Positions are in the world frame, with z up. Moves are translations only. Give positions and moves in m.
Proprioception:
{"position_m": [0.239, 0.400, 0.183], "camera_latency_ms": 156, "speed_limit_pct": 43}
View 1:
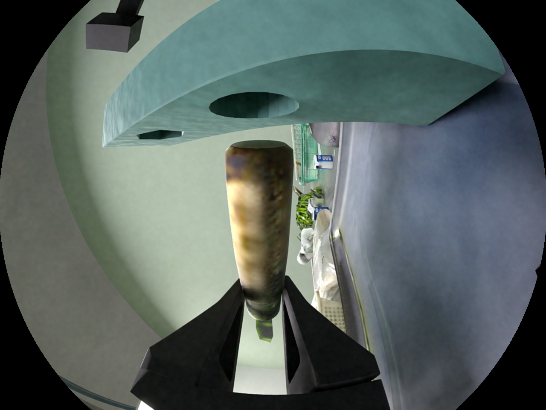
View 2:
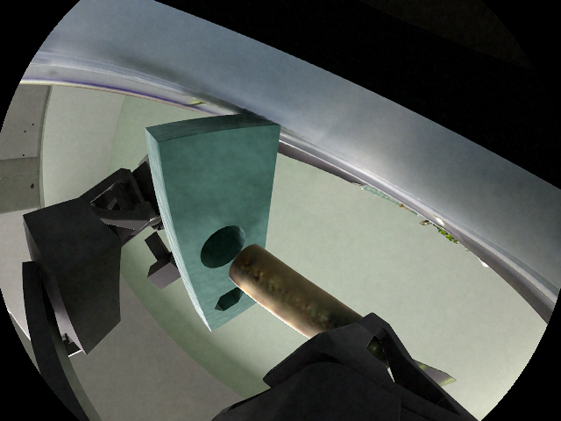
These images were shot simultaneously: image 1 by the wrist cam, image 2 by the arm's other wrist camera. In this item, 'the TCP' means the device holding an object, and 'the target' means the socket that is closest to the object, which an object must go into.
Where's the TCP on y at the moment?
0.400
